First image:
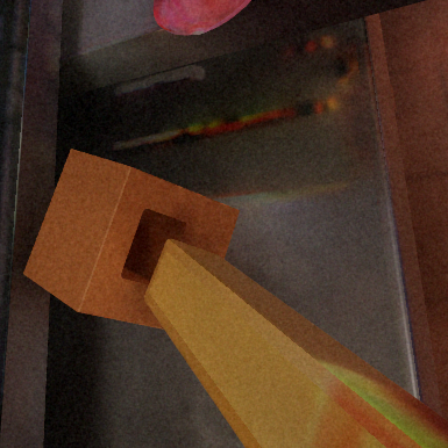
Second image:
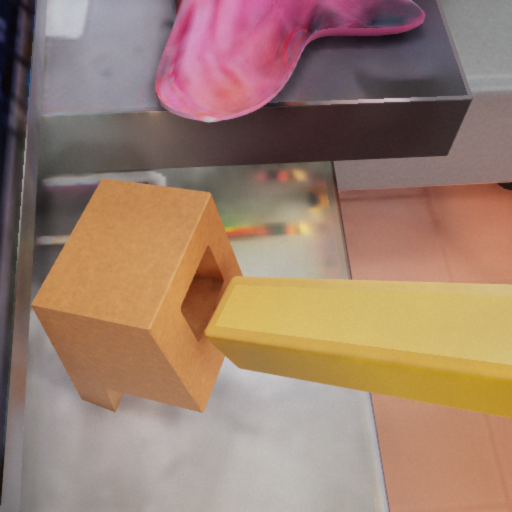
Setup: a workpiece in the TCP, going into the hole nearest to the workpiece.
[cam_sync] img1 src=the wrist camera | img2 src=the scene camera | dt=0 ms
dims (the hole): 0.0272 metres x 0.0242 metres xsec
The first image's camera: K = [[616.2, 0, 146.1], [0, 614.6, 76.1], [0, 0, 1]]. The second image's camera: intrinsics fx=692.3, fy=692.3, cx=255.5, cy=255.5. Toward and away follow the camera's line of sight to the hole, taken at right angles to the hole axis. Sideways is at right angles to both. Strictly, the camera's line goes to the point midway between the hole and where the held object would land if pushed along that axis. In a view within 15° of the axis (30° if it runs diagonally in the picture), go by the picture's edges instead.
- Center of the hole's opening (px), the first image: (155, 249)
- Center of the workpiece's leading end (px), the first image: (180, 276)
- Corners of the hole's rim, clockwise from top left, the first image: (144, 207), (187, 222), (165, 289), (119, 277)
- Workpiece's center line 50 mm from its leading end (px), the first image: (234, 331)
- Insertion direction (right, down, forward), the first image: [-0.61, -0.06, 0.79]
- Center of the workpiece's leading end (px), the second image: (233, 322)
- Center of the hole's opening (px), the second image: (203, 294)
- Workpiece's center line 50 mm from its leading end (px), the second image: (355, 335)
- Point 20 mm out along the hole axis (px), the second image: (256, 303)
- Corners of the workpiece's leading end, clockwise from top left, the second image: (230, 275), (264, 310), (237, 369), (200, 335)
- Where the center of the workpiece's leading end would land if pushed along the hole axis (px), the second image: (201, 316)
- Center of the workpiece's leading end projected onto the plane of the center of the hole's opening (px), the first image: (160, 266)

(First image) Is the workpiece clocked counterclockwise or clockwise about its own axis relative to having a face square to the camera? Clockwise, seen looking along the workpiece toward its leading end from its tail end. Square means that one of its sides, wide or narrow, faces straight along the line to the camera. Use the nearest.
Counterclockwise

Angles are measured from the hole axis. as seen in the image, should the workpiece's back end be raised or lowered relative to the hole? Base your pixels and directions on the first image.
it should be raised.

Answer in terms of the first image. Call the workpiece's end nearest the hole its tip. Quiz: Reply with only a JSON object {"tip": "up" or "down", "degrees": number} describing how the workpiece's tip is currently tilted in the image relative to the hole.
{"tip": "up", "degrees": 8}

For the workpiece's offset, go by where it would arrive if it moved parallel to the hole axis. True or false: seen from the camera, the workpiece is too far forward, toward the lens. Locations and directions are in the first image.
False

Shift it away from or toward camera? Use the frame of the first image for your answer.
Toward

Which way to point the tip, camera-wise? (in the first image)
Toward the camera.

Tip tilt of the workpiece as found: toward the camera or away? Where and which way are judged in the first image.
As found, the tip is tilted 21° away from the camera.

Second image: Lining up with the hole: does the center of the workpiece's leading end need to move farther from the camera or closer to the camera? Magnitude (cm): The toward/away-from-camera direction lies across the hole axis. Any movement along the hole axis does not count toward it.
Closer, 0.23 cm
